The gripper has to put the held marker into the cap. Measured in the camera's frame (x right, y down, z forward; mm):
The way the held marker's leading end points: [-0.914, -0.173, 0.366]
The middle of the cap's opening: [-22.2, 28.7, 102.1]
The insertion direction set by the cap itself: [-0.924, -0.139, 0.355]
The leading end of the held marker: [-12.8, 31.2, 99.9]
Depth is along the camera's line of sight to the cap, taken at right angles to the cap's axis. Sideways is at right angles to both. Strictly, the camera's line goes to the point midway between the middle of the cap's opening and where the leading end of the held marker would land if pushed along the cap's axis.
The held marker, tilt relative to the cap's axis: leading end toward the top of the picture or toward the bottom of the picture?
up
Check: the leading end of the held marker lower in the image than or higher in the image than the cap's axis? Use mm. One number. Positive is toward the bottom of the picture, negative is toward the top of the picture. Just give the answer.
+0.6
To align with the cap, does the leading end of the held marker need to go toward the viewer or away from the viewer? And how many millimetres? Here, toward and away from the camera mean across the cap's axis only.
toward, 1.7 mm
